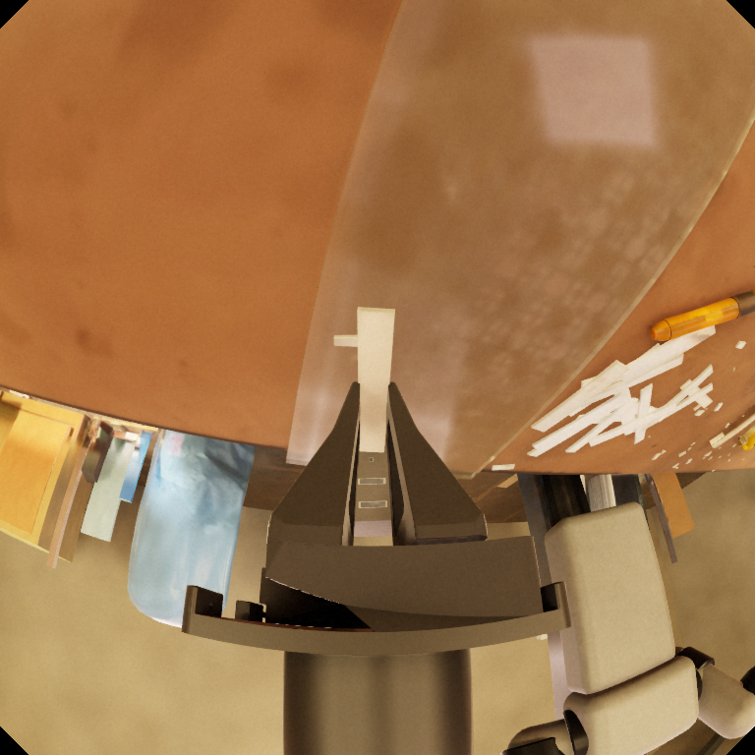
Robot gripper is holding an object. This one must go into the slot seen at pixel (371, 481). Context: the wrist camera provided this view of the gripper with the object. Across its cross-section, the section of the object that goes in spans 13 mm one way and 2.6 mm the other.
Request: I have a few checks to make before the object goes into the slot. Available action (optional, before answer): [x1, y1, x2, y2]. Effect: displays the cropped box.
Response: [290, 400, 420, 530]
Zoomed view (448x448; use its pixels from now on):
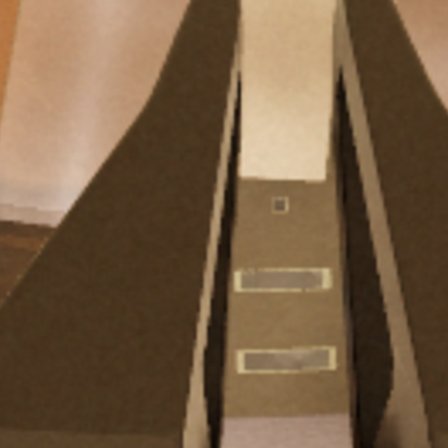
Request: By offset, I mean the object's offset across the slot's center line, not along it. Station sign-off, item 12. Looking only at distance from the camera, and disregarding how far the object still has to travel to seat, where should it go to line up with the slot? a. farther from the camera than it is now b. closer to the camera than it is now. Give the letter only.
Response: b
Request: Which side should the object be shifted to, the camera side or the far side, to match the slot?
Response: The camera side, 6.0 mm.
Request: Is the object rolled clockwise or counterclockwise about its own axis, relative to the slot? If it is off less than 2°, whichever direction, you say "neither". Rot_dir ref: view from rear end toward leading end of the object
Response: Clockwise
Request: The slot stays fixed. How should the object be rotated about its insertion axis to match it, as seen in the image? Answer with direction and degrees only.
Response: counterclockwise 6 degrees
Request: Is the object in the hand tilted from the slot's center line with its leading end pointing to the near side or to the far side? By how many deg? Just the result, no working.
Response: 5° to the near side
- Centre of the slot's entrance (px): x=282, y=280
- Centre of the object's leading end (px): x=282, y=173
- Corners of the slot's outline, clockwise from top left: x=240, y=272, x=323, y=269, x=324, y=287, x=241, y=290
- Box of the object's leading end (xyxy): [239, 163, 326, 182]
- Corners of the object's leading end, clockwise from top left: x=240, y=163, x=326, y=168, x=325, y=182, x=239, y=177
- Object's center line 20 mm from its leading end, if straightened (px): x=282, y=101
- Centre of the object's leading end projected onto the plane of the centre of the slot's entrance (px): x=283, y=248
